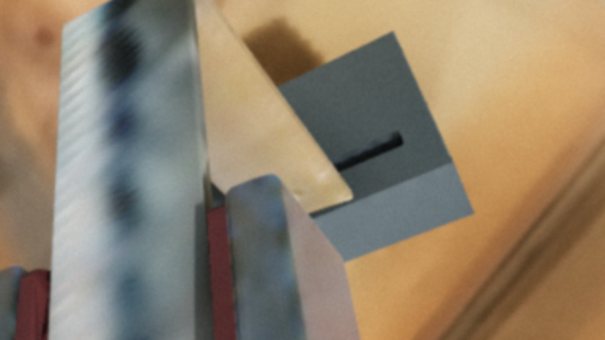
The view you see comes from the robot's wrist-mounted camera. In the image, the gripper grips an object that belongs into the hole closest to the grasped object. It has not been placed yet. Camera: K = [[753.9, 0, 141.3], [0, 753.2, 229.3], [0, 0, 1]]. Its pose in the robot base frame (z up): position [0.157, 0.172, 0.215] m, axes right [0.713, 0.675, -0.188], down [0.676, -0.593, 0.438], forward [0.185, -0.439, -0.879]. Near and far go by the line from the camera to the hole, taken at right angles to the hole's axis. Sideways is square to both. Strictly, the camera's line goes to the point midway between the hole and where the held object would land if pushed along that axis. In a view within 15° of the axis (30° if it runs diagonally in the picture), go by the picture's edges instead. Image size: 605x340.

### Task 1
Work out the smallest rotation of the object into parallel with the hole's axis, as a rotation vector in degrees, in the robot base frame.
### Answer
[-1, 0, -1]

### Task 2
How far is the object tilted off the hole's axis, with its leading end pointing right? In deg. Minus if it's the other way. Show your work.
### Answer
Leading end at [304, 210]
50 mm back along its center line: [173, 49]
If it were straight, that would be at [179, 47]
The difference has a component of 6.4 px left
At about 7.17 px/mm, that's 6.4 / 7.17 = 0.9 mm
Its tail end leans asin(0.9 / 50) = 1° that way, so its leading end points right
Answer: 1

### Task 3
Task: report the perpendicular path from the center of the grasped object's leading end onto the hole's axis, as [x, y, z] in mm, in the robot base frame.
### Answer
[-2.9, 12.1, -9.4]

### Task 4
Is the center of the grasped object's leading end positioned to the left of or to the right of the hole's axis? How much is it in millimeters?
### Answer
Left, 13.0 mm

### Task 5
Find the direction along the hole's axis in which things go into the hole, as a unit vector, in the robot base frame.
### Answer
[0.80, -0.24, -0.55]

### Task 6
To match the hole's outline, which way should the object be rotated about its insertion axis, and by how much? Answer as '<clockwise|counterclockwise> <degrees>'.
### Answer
counterclockwise 6

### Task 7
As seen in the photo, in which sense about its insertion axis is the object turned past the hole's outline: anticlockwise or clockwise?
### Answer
clockwise

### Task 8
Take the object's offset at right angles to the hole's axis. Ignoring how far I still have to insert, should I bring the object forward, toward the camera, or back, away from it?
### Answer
I should bring it back.

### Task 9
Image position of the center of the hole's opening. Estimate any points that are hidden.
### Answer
[351, 158]

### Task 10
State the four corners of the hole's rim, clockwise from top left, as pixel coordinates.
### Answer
[302, 171], [398, 129], [404, 144], [306, 185]

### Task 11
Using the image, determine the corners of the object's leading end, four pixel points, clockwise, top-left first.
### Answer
[257, 220], [351, 190], [354, 199], [259, 230]

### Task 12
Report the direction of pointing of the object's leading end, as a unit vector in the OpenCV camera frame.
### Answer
[0.53, 0.44, 0.73]

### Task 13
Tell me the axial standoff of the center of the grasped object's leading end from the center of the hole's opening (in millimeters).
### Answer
5.9 mm

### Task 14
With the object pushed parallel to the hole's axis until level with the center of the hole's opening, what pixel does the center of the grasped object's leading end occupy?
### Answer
[314, 224]
